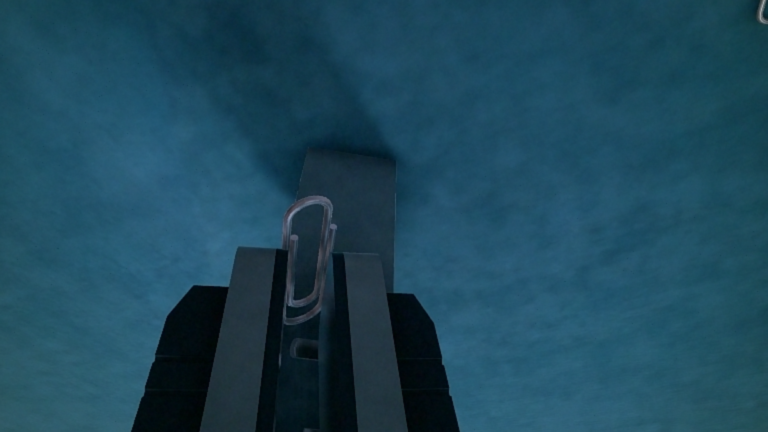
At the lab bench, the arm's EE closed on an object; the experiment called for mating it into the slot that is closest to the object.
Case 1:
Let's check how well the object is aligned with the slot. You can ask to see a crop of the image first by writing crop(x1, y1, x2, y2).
crop(190, 120, 440, 370)
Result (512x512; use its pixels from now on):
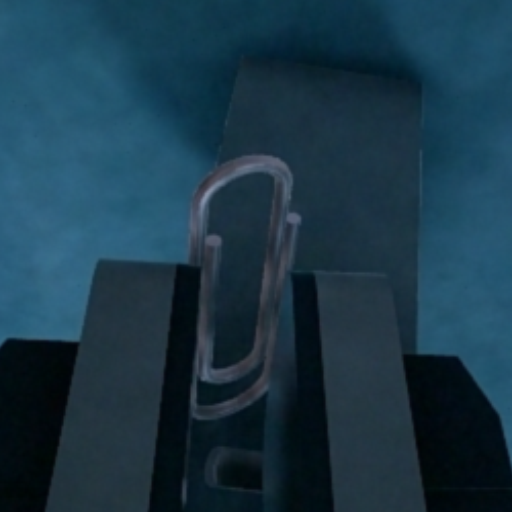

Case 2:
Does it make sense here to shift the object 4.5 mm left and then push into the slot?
No. That move goes the wrong way. Roll the object 32 degrees clockwise, as seen from its rear end. Move the object 4.5 mm right. Then guide it straight in.
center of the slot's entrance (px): (272, 473)
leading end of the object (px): (227, 411)
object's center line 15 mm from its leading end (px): (239, 293)
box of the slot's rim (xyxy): [212, 450, 331, 496]
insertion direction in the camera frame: [-0.17, 0.70, 0.69]
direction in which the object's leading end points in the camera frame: [-0.17, 0.71, 0.68]
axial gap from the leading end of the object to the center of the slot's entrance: 9.6 mm
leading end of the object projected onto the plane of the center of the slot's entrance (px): (221, 471)
